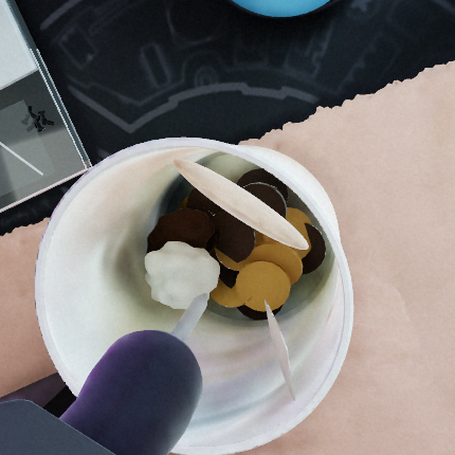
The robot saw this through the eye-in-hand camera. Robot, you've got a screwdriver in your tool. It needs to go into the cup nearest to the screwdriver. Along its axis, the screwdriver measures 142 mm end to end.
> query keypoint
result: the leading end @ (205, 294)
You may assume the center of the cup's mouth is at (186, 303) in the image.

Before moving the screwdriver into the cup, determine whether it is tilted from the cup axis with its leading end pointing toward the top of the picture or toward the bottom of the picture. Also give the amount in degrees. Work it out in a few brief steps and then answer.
Leading end at (205, 294)
50 mm back along its center line: (161, 364)
If it were straight, that would be at (152, 355)
The difference has a component of 7.7 px toward the bottom of the picture
At about 4.54 px/mm, that's 7.7 / 4.54 = 1.7 mm
Its rear end leans asin(1.7 / 50) = 2° that way, so its leading end points toward the top of the picture
Answer: 2° up

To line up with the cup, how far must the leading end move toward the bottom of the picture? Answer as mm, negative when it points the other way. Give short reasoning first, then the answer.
Leading end at (205, 294), cup at (186, 303)
Gap along the axis ≈ 11.7 mm
Pushed straight in, it lands at (214, 284)
Its miss has a component of 20.5 px toward the top of the picture
Scale that way ≈ 3.42 px/mm
Offset = 20.5 / 3.42 = 6.0 mm
Answer: 6.0

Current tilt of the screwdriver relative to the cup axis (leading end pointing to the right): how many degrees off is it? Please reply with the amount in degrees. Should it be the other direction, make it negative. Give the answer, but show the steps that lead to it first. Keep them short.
Leading end at (205, 294)
50 mm back along its center line: (161, 364)
If it were straight, that would be at (152, 355)
The difference has a component of 9.2 px to the right
At about 4.59 px/mm, that's 9.2 / 4.59 = 2.0 mm
Its rear end leans asin(2.0 / 50) = 2° that way, so its leading end points to the left
Answer: -2

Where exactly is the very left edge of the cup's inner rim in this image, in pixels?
(39, 294)

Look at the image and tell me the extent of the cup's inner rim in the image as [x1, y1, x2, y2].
[41, 145, 345, 450]

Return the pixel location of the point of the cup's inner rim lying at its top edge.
(185, 145)

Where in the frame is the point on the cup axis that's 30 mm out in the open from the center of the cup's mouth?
(157, 335)

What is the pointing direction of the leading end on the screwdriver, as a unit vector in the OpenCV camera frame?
[0.18, -0.21, 0.96]
